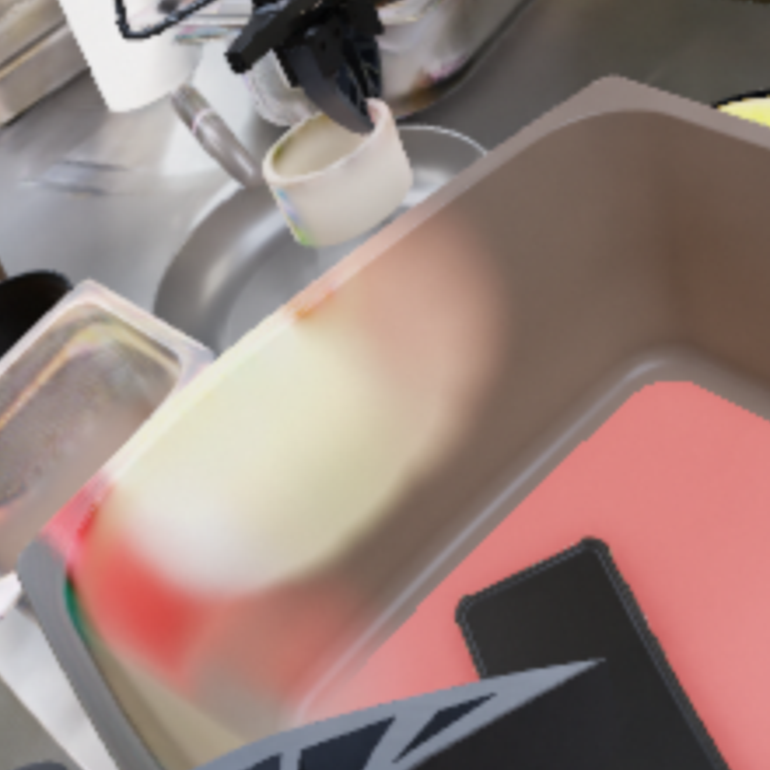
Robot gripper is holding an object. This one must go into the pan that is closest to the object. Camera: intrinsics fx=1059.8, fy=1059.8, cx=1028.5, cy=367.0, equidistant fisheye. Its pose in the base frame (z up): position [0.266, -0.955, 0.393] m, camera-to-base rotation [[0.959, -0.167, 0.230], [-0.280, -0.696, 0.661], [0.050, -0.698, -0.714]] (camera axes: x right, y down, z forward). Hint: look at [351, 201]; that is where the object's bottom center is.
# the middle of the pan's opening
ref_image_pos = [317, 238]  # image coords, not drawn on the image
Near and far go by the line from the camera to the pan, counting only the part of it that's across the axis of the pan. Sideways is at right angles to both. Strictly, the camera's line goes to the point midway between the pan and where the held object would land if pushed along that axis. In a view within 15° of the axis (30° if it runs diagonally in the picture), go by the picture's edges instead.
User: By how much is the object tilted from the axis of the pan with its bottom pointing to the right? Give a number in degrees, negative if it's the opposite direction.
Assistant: 2
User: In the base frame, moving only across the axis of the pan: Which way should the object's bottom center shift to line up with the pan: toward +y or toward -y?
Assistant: -y
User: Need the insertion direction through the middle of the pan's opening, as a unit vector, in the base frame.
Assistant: [0.00, 0.00, -1.00]
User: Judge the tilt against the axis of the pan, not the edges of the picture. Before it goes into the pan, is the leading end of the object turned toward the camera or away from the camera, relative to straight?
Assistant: toward
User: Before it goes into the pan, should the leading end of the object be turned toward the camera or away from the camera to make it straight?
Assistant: away
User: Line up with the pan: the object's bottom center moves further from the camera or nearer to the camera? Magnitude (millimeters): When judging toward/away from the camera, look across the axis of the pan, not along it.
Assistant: Can't tell exactly from this view: probably between 24 mm nearer and 6 mm nearer. I'd look again from closer, or from another side.
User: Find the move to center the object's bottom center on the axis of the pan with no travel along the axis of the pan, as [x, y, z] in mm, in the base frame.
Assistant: [-20.6, -24.7, 0.0]
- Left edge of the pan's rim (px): [153, 328]
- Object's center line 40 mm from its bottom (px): [328, 149]
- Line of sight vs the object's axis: 63 deg
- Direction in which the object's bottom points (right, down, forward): [0.01, 0.71, 0.71]
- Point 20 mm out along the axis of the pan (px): [306, 212]
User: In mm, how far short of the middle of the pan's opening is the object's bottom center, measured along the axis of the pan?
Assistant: Unclear at this size: about 0 to 66 mm. A closer look would settle it.
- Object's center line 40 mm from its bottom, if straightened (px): [331, 149]
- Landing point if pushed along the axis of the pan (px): [353, 208]
